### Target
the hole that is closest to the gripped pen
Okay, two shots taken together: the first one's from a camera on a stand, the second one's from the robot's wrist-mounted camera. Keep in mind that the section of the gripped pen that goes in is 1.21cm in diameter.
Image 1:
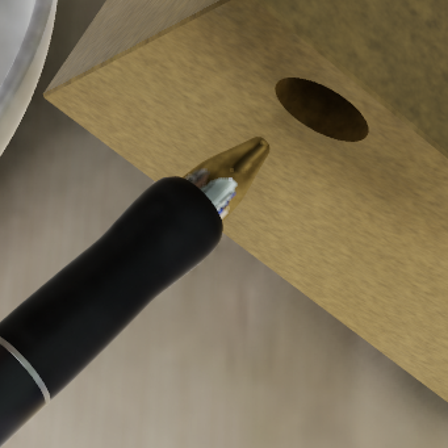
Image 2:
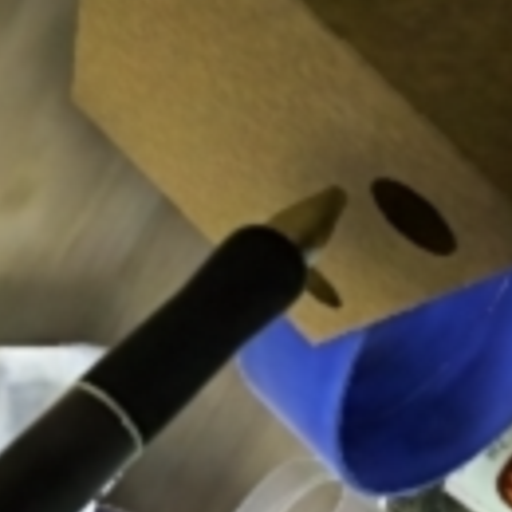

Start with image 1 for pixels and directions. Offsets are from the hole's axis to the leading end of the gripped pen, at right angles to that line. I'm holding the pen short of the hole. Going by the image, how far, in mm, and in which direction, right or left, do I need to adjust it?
5 mm, right
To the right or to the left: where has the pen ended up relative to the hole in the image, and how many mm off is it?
To the left, 5 mm
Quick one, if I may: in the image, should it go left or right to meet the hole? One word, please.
right
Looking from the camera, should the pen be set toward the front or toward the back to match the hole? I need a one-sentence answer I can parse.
It should be set toward the front.
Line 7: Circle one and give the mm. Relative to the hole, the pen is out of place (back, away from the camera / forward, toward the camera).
Back, away from the camera, 8 mm
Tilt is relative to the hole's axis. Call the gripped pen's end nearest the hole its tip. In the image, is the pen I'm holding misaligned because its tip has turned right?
Yes
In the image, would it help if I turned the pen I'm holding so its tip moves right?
No
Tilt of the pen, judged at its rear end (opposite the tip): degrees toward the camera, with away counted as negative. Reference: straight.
6.4°
